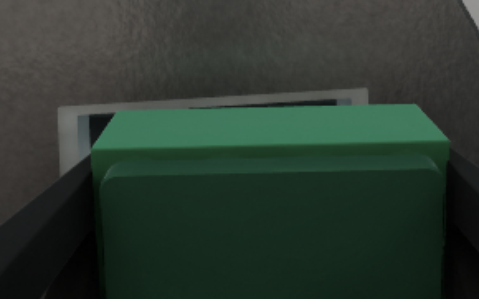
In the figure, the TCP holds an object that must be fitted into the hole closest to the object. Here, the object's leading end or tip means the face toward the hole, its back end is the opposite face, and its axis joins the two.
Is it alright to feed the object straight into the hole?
No. Tilt the object's back end 8 deg to the right and 4 deg nearer to the camera, pivoting on its leading end. Move the object 10 mm to the left and 4 mm further from the camera. Then push it straight in.

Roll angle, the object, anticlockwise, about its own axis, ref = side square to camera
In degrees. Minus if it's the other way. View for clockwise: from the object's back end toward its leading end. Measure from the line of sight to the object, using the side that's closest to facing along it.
-3

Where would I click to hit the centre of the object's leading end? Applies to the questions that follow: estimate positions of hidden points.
(268, 177)

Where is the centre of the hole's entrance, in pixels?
(221, 178)

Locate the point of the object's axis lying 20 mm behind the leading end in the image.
(272, 231)

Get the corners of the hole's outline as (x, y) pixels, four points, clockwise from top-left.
(76, 115), (351, 97), (355, 236), (82, 262)

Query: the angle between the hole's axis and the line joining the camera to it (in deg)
21 deg

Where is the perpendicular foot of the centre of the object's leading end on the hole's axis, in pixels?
(226, 209)
